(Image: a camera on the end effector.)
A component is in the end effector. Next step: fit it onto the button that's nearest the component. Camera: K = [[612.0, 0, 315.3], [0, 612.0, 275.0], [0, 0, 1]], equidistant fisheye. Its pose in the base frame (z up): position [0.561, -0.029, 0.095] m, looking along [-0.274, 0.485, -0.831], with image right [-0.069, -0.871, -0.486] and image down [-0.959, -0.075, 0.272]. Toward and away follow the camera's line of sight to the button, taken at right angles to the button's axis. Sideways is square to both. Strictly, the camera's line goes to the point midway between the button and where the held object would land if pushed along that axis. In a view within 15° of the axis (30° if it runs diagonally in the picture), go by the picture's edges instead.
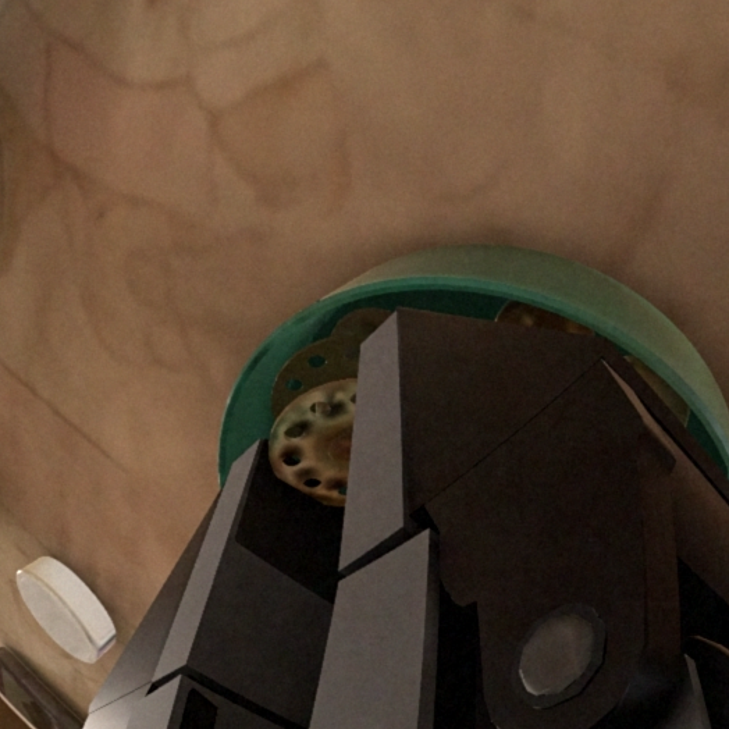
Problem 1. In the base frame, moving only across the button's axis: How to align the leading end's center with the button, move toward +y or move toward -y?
+y

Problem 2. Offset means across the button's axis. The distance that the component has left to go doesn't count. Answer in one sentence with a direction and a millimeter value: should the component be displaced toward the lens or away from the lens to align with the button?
It should be displaced 3 mm away from the lens.

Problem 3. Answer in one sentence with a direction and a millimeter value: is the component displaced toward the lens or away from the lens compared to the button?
It is displaced 3 mm toward the lens.

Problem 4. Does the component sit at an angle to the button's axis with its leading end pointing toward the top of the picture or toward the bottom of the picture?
up

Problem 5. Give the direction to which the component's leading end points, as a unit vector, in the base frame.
[0.17, 0.50, -0.85]

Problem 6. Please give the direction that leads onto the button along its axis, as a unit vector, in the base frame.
[0.00, 0.00, -1.00]

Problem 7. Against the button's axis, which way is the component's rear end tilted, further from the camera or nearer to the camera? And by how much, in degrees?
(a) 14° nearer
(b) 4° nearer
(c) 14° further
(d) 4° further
a

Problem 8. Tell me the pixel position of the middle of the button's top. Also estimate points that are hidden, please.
(375,364)

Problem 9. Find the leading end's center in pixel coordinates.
(346,397)

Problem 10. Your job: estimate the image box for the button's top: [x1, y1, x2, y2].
[325, 311, 428, 414]

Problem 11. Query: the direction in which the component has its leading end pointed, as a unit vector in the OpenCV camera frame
[-0.03, -0.44, 0.90]

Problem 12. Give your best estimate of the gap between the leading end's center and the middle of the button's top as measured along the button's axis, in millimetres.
14 mm

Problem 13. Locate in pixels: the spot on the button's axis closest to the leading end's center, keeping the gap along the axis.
(332,404)

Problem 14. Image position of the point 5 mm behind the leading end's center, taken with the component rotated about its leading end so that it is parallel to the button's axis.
(329,414)

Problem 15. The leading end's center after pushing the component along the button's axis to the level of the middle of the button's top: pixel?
(387,357)
